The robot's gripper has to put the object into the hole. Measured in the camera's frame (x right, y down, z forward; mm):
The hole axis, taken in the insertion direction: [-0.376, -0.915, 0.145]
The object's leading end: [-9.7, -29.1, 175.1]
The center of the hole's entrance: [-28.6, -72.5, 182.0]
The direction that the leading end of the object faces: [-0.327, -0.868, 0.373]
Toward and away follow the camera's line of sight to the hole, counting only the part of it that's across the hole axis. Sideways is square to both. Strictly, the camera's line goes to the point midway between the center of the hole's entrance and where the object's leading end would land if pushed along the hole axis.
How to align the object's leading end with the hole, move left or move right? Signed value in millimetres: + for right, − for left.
-1
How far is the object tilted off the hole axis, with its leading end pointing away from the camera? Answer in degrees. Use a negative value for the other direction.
+14
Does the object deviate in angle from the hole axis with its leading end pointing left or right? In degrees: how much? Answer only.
1 degree right
